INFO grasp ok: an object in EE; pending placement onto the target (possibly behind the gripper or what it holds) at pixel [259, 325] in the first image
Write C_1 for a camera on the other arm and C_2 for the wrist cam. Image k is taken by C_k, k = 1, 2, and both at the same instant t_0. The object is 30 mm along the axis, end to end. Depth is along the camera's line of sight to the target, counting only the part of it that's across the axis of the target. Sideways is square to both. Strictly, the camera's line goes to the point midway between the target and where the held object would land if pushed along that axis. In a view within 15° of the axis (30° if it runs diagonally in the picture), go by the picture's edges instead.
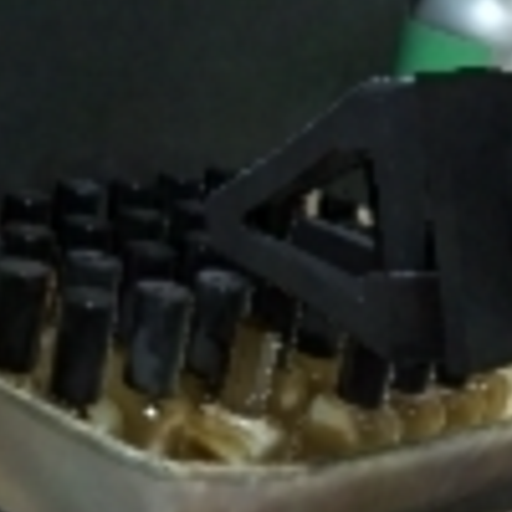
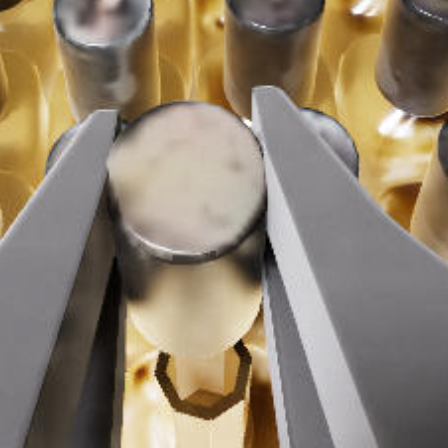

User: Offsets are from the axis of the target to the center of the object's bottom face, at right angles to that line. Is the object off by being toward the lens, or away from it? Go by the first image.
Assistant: Away from the lens, 1.8 mm.
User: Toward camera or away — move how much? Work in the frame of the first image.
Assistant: 1.8 mm toward the camera.
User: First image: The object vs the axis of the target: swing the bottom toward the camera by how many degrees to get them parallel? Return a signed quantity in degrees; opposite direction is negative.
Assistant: 1.1
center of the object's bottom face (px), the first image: (253, 273)
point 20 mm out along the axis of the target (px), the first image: (272, 257)
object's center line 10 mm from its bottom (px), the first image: (260, 239)
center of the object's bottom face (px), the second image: (193, 285)
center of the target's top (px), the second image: (203, 365)
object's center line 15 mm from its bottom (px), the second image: (190, 234)
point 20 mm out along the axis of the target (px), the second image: (201, 305)
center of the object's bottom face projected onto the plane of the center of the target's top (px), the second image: (195, 327)
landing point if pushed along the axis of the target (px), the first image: (245, 320)
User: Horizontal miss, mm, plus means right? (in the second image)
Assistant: -0.8 mm
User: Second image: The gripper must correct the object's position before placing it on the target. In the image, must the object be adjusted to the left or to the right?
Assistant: To the right
